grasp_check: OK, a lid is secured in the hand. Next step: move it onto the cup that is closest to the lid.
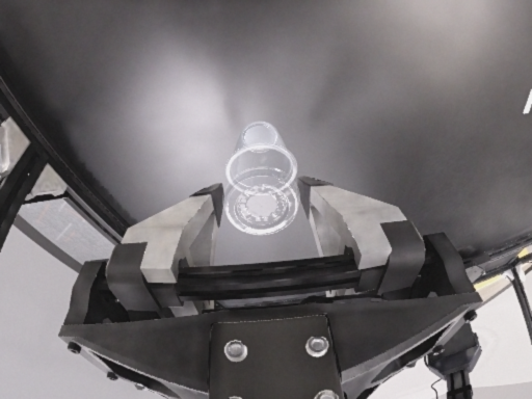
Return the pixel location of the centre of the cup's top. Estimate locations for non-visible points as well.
[261, 172]
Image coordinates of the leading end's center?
[261, 200]
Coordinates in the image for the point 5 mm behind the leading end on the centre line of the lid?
[261, 205]
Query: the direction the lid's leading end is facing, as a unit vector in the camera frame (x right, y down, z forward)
[-0.06, -0.58, 0.81]
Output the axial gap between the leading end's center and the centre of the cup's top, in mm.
12
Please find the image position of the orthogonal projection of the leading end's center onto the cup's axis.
[262, 186]
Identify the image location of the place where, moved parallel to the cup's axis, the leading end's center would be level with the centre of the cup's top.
[260, 186]
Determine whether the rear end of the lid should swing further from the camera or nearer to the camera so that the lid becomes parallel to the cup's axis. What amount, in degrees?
15° further
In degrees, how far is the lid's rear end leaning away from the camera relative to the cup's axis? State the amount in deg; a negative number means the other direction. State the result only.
-15
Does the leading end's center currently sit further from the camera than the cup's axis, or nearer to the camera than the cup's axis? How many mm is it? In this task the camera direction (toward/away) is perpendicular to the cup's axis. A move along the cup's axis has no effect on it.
13 mm further
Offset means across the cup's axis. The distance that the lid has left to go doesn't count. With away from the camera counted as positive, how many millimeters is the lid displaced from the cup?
13 mm
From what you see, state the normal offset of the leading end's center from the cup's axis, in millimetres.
13
